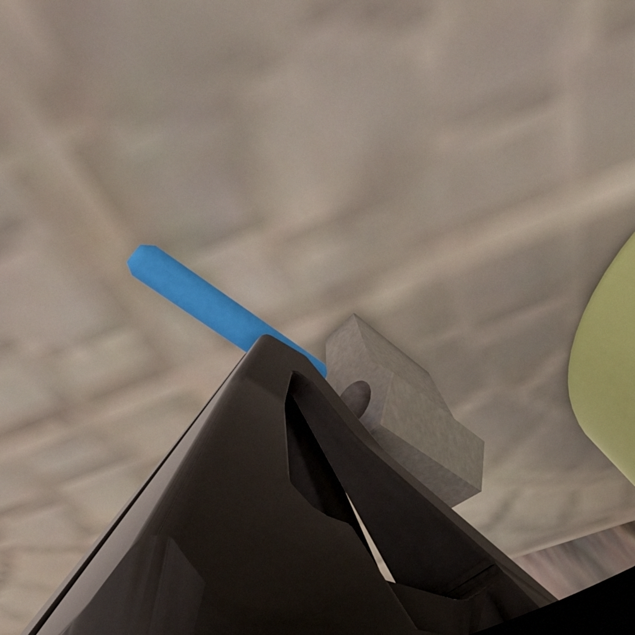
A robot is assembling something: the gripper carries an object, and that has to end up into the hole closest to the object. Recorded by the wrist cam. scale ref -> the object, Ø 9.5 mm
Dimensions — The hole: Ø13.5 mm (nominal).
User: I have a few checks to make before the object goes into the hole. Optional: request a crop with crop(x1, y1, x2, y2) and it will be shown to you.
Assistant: crop(160, 260, 400, 500)
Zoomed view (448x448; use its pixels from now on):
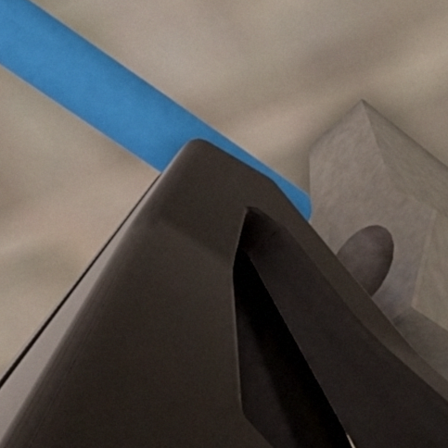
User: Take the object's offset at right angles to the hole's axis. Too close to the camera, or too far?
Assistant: Too far.
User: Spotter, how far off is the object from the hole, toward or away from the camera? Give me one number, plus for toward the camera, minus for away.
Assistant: -8.4 mm
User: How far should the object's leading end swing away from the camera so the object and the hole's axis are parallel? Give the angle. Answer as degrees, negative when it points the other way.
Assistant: 0
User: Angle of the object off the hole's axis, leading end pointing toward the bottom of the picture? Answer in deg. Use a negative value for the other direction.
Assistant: 1
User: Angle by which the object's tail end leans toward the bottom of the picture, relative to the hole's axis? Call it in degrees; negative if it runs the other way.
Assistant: -1
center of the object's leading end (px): x=293, y=222
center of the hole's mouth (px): x=358, y=266
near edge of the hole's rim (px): x=383, y=282
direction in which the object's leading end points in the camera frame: [0.73, 0.56, 0.39]
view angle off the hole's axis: 55 degrees
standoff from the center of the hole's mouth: 8.4 mm
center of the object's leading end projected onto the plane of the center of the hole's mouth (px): x=332, y=249
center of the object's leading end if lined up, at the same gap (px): x=316, y=238
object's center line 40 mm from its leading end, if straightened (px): x=64, y=70
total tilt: 1 degree
